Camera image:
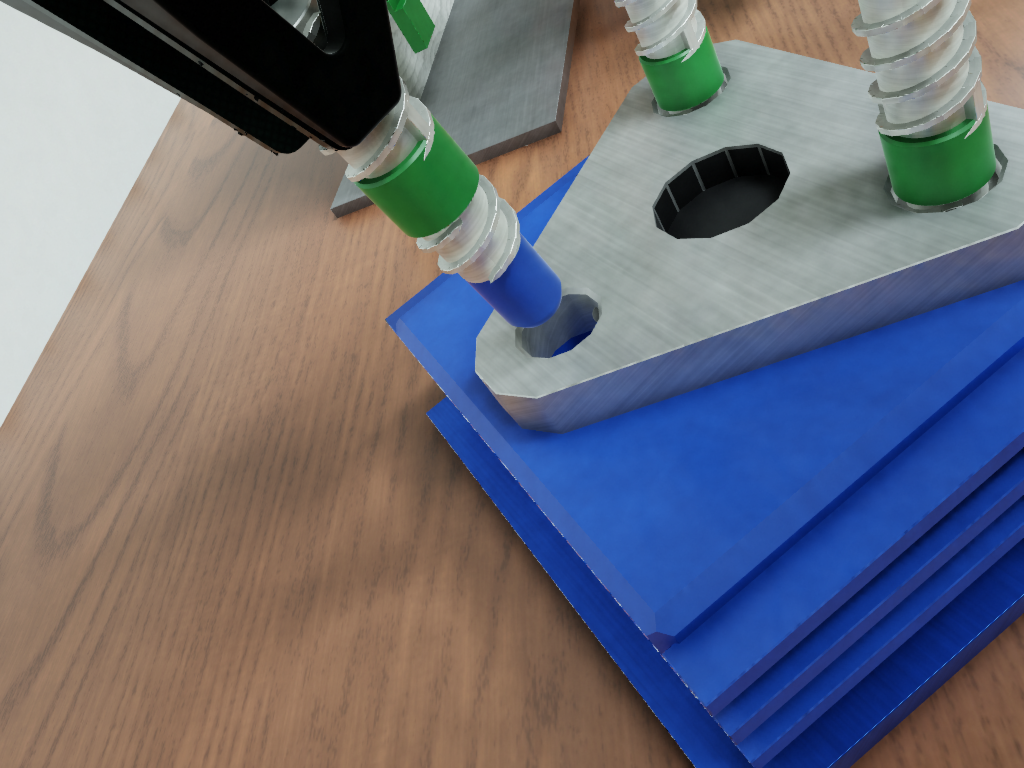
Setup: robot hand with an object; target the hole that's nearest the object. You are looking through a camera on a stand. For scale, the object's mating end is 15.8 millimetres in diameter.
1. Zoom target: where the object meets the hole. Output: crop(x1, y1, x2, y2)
crop(290, 50, 730, 490)
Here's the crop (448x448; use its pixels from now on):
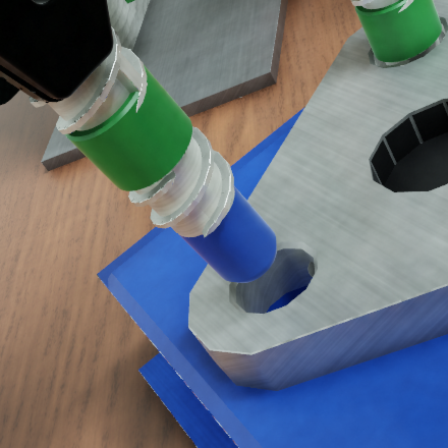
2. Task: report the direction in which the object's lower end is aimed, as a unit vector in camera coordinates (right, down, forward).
[0.54, 0.50, 0.68]
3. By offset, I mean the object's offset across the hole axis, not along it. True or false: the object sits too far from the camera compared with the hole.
False
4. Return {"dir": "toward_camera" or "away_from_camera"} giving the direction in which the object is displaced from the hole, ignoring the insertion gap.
{"dir": "toward_camera"}
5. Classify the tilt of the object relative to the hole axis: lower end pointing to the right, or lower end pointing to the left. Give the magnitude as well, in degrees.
8° right
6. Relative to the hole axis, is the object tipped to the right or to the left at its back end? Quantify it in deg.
8° left
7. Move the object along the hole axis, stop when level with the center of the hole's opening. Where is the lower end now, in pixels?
(271, 289)
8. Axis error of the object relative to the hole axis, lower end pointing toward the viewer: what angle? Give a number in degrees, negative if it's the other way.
-5
